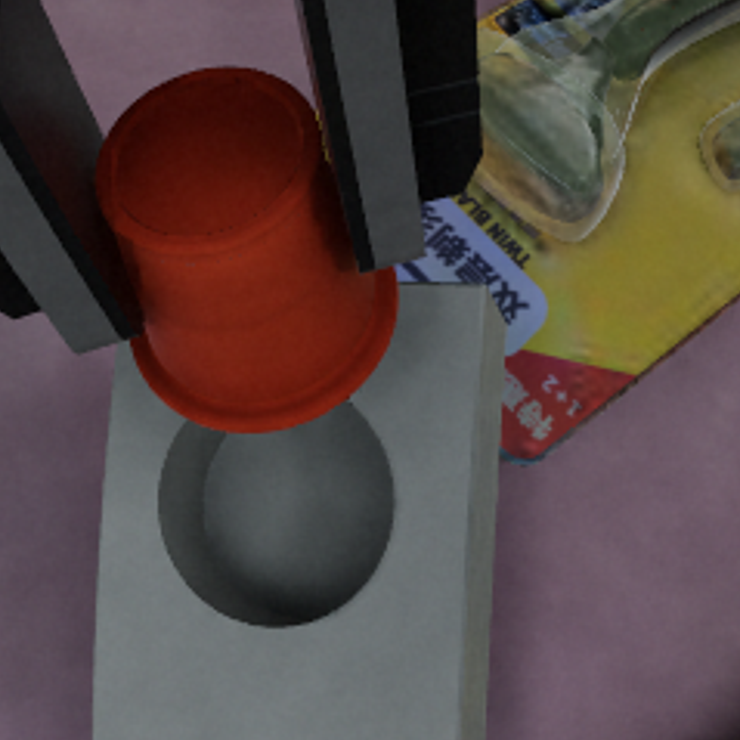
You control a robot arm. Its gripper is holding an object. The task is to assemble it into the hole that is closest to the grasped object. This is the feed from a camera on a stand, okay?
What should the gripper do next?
Tilt the object's rear end 18° down in the image, pivoting on its leading end. Shift the object 21.8 mm down in the image. Then push it straight in.
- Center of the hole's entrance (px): [272, 501]
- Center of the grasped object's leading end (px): [262, 308]
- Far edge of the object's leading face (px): [149, 268]
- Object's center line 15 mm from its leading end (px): [235, 235]
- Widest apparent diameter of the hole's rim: 252 px
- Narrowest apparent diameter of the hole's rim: 236 px
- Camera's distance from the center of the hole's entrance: 14.9 cm
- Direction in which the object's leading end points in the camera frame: [-0.05, 0.44, 0.90]
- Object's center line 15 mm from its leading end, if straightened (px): [215, 276]
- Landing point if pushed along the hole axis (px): [327, 352]
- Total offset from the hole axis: 21.8 mm
